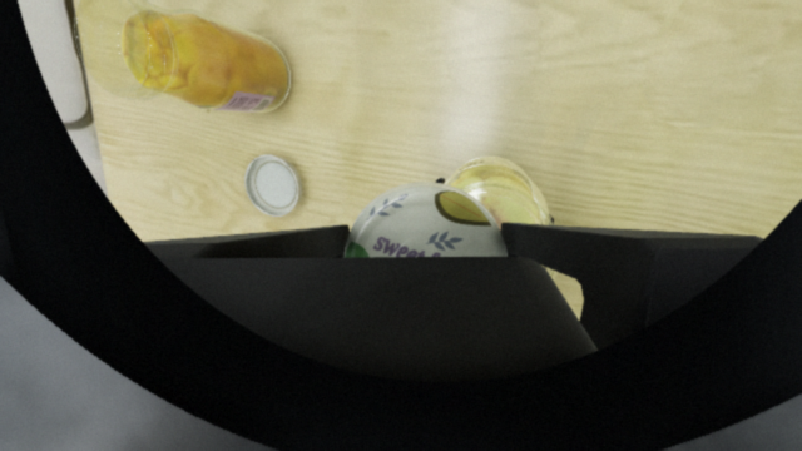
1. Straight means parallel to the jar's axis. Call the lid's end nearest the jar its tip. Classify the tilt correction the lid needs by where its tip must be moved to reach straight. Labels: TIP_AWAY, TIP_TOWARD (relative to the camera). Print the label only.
TIP_TOWARD
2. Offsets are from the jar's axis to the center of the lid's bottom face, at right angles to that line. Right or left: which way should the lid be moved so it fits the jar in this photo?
right
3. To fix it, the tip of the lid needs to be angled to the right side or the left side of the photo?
It needs to be angled to the right side.
